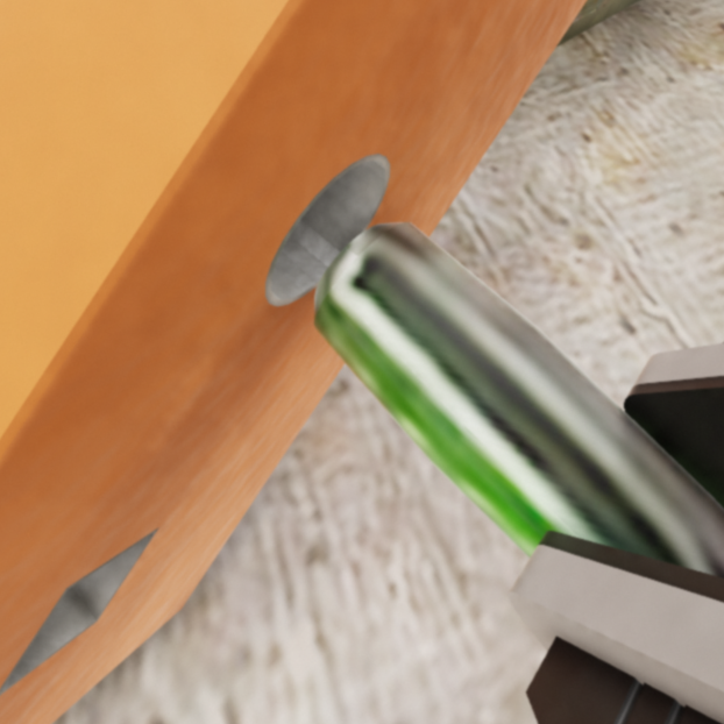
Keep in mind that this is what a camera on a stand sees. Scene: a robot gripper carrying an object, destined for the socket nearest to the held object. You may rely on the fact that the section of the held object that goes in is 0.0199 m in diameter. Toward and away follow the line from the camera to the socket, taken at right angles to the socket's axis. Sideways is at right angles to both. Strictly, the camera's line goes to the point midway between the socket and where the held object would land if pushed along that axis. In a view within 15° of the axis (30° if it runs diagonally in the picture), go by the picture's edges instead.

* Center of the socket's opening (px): (332, 230)
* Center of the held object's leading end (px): (351, 262)
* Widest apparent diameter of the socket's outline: 172 px
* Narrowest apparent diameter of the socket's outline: 57 px
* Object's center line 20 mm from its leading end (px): (459, 366)
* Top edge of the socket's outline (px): (384, 165)
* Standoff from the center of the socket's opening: 3.9 mm
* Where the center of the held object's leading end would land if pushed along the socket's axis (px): (331, 245)
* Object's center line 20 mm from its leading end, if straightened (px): (466, 356)
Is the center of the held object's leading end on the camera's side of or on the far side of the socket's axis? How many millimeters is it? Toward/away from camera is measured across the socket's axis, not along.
3.6 mm to the far side
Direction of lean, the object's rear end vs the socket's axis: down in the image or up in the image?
Down
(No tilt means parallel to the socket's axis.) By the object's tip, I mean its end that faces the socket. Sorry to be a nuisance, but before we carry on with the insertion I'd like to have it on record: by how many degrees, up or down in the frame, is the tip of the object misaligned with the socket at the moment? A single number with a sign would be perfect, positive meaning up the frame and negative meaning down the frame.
+4°
